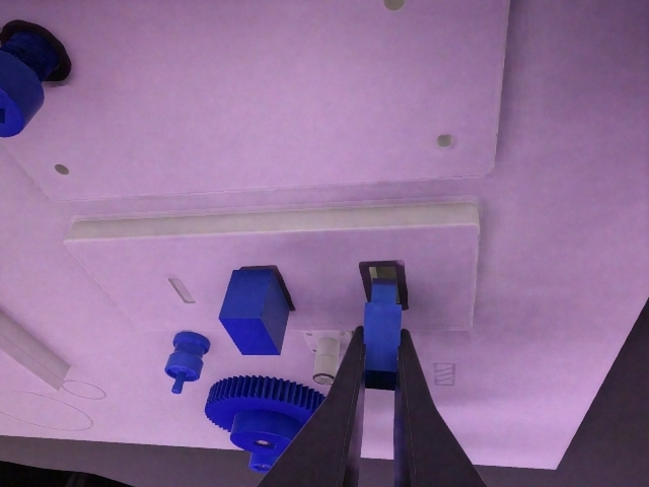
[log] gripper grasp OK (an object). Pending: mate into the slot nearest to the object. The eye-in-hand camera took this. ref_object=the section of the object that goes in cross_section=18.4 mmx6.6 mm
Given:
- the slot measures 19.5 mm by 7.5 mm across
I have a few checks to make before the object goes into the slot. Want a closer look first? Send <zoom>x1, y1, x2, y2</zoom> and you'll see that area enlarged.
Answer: <zoom>310, 230, 500, 420</zoom>
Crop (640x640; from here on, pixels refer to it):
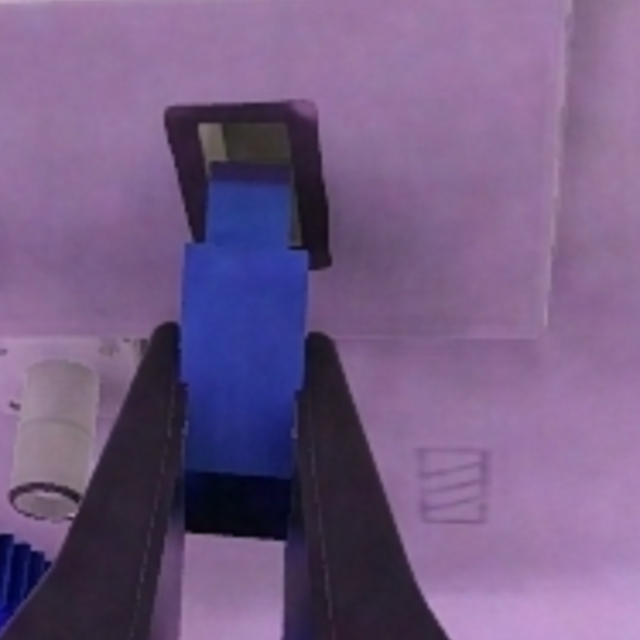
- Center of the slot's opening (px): (252, 192)
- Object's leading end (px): (247, 231)
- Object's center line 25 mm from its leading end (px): (234, 494)
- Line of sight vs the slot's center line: 55°
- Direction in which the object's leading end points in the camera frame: [0.12, -0.72, 0.68]
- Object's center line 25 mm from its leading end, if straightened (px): (235, 503)
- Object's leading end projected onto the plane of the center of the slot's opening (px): (248, 216)
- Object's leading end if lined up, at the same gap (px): (251, 208)
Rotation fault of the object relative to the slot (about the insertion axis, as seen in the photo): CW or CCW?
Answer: CW
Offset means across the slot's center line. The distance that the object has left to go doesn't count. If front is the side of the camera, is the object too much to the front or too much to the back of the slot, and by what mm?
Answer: Too much to the back, 3.6 mm.
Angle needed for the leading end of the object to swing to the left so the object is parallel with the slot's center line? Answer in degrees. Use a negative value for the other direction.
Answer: 0
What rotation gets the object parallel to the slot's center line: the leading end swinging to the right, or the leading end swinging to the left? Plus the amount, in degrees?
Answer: 0°
